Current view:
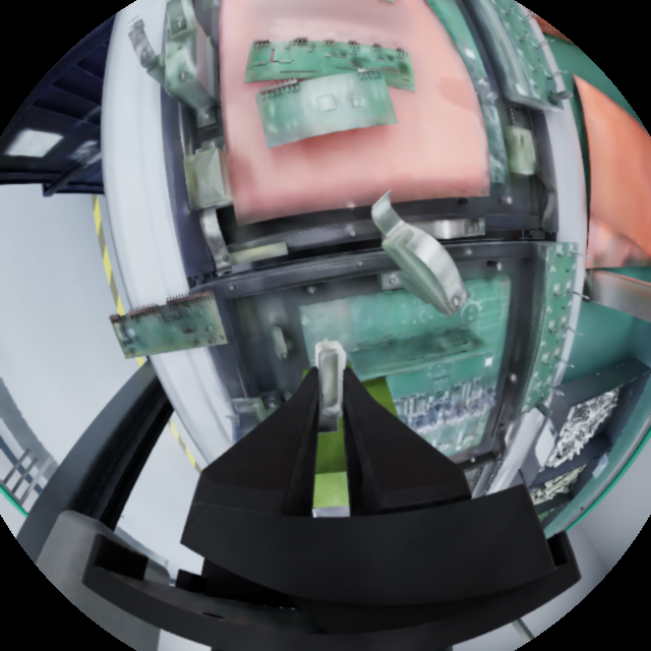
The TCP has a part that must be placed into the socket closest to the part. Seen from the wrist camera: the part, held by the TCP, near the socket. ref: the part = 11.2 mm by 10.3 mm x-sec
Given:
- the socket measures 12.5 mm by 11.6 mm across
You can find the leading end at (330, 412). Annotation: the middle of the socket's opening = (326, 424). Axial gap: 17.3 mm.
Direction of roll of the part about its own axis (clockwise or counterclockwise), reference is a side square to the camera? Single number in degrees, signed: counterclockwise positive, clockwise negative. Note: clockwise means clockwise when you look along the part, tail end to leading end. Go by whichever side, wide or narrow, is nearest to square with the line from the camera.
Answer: 10
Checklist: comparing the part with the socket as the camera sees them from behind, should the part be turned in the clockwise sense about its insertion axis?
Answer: Yes
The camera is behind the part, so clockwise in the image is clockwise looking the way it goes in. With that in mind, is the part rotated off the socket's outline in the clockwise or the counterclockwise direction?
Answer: It's rotated off in the counterclockwise direction.
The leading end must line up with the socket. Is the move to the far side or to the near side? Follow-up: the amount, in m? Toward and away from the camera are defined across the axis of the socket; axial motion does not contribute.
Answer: far side, 0.0098 m
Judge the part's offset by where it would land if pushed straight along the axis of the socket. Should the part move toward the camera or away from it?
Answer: away
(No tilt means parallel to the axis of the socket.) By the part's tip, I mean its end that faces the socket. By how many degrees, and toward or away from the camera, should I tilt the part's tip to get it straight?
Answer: 3 degrees, away from the camera.
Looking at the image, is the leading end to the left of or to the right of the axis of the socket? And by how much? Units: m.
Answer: right, 0.0034 m
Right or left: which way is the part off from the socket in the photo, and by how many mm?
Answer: Right, 3.4 mm
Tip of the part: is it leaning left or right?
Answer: Left.
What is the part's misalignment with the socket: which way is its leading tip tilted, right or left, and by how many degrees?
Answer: Left, 9 degrees
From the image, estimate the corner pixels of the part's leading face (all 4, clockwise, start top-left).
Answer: (317, 407), (338, 405), (342, 417), (320, 419)
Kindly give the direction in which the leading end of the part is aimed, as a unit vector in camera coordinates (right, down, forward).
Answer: [0.01, 0.95, 0.32]
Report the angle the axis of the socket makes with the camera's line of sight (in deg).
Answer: 46°
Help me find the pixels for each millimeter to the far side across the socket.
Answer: 1.2
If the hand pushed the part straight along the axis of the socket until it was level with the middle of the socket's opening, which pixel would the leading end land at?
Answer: (334, 436)
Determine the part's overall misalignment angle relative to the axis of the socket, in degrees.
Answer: 9°
